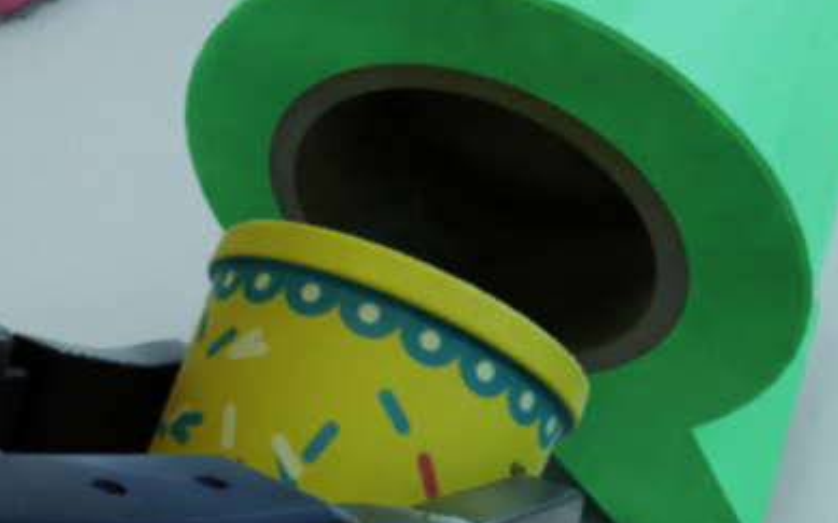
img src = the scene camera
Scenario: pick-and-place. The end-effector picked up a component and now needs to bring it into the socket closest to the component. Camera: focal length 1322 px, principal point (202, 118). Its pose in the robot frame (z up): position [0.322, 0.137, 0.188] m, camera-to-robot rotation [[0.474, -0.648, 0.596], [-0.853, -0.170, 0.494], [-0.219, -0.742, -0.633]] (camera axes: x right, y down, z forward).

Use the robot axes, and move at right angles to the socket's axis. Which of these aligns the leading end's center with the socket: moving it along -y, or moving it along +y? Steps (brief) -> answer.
Move right ≈ 2.4 mm, along [0.00, -0.92, -0.40]
Move farther from the camera ≈ 0.8 mm, along [0.00, 0.40, -0.92]
y: 2.4 × -0.92 + 0.8 × 0.4 = -1.9 mm
Final answer: -y

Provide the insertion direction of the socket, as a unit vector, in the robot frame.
[1.00, 0.00, 0.00]

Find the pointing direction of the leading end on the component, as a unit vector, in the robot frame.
[0.95, -0.06, 0.31]

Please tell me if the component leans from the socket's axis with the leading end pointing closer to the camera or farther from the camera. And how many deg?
closer, 18°

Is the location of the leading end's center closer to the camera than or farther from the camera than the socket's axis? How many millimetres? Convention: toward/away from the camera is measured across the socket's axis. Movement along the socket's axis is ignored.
closer, 0.8 mm

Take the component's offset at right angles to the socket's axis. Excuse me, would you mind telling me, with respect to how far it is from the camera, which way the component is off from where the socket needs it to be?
Too near the camera

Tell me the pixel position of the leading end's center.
(398, 316)

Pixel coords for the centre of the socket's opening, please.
(463, 231)

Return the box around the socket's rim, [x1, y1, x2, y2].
[294, 87, 655, 357]

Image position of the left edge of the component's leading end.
(221, 236)

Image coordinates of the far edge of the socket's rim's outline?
(414, 325)

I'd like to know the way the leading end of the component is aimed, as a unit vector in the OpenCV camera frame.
[0.43, -0.84, 0.34]

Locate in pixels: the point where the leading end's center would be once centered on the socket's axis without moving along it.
(414, 329)

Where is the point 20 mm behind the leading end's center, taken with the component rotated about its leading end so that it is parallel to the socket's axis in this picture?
(329, 448)

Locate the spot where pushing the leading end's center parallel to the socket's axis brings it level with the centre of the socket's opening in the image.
(449, 219)
